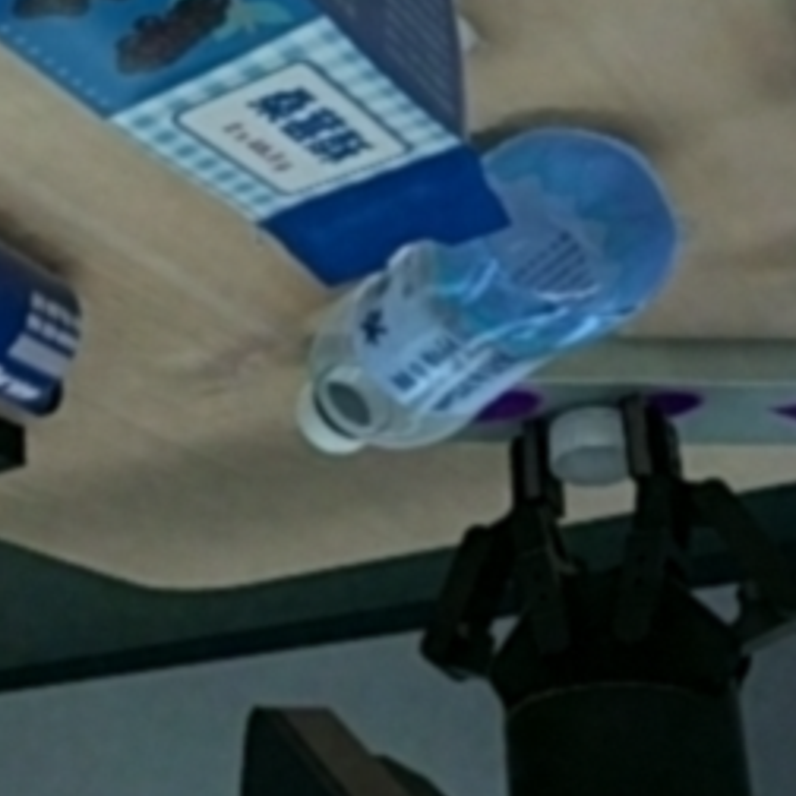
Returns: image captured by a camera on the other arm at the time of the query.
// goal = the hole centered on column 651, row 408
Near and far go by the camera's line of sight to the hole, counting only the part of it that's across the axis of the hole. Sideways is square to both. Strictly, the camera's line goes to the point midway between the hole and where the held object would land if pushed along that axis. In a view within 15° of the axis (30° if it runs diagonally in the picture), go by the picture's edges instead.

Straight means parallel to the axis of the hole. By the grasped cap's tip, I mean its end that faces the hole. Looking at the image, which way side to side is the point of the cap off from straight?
Right

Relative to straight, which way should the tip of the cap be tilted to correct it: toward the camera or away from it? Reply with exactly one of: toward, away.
toward

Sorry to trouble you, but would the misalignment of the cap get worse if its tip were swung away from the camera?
Yes

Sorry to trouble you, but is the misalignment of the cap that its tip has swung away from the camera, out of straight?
Yes

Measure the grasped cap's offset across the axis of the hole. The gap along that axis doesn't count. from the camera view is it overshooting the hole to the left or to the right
to the left

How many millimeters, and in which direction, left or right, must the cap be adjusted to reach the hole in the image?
21.4 mm, right
